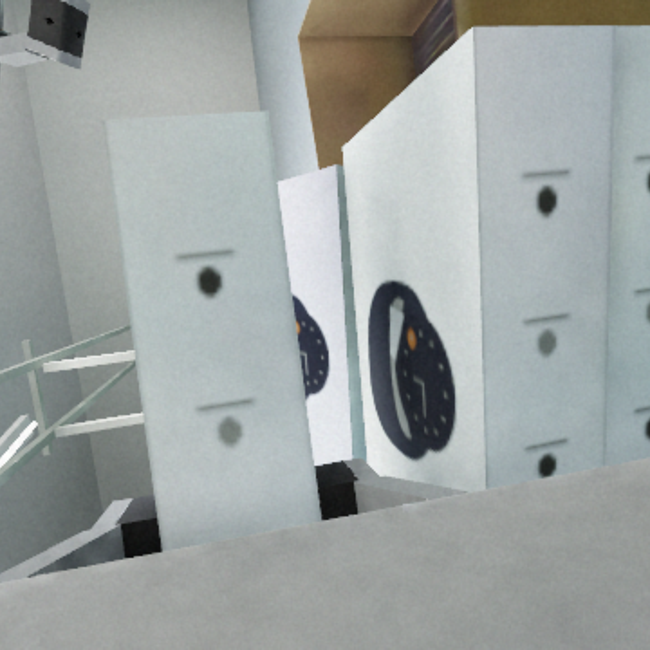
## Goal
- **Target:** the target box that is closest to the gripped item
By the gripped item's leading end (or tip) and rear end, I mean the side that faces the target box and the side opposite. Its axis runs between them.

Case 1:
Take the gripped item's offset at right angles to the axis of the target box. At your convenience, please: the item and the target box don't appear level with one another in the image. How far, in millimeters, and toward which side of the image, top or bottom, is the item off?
Toward the bottom, 13.3 mm
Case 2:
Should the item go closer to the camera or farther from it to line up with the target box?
Closer
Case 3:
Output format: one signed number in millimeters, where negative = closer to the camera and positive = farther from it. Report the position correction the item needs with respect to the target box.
-5.3
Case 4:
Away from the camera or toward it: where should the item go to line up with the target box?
Toward it
